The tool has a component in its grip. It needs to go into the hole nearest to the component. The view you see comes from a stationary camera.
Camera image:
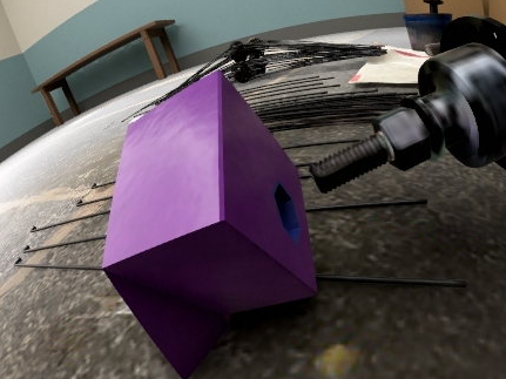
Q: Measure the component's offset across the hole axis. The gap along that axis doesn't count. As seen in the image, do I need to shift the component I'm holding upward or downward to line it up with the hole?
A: downward
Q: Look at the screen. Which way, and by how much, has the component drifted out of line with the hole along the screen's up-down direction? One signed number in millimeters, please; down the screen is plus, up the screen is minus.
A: -5 mm
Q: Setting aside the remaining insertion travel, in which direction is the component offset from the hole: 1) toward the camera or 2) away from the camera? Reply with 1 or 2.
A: 1
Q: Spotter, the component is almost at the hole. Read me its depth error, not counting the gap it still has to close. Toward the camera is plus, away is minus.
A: +2 mm
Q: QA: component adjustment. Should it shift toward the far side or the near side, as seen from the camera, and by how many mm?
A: Far side, 2 mm
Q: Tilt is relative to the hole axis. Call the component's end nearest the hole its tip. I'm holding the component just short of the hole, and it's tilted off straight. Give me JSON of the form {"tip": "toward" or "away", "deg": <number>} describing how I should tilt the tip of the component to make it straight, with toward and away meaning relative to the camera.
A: {"tip": "away", "deg": 13}
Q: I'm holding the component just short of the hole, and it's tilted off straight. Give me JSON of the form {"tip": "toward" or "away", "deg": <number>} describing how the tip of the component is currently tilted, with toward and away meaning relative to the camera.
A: {"tip": "toward", "deg": 13}
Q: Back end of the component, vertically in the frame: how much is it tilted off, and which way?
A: 9°, up
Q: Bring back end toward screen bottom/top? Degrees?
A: Toward screen bottom, 9°
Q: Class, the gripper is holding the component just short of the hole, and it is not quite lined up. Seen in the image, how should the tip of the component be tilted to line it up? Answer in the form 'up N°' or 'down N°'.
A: up 9°
